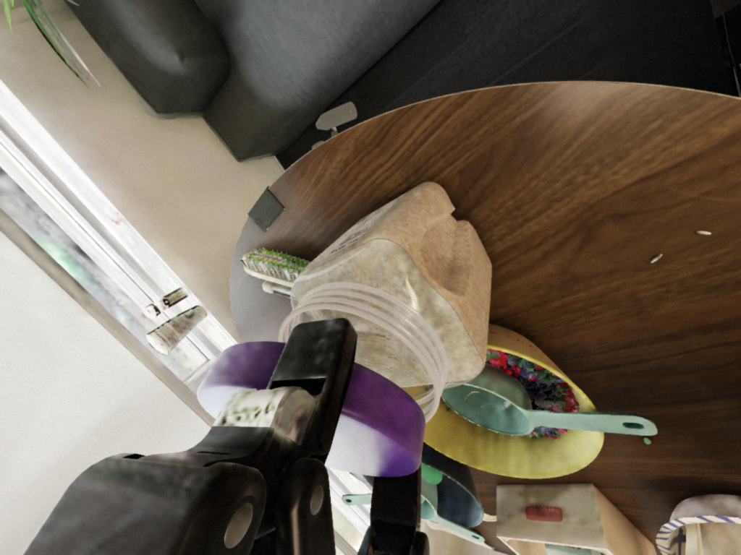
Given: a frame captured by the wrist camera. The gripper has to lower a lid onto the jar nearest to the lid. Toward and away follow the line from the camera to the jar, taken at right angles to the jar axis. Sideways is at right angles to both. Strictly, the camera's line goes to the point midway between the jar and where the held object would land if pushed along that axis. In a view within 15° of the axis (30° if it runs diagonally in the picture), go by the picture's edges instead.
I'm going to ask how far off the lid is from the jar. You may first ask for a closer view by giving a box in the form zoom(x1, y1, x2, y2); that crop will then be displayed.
zoom(140, 155, 540, 555)
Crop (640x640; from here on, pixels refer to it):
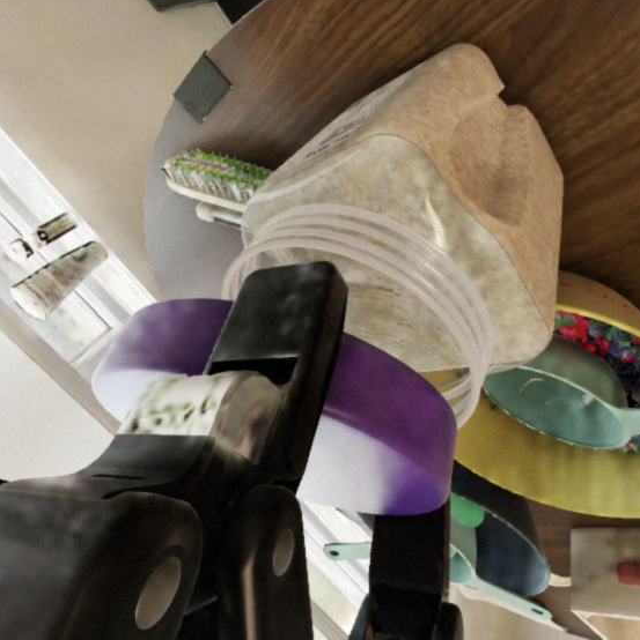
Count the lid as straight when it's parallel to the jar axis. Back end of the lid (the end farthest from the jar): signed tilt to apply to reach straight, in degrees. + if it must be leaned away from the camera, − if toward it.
-7°
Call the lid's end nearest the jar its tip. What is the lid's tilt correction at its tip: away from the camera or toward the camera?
The tip needs 7° away from the camera.
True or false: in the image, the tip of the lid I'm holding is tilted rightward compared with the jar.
False
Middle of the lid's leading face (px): [286, 393]
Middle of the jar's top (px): [337, 355]
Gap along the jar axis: 18 mm
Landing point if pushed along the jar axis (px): [315, 345]
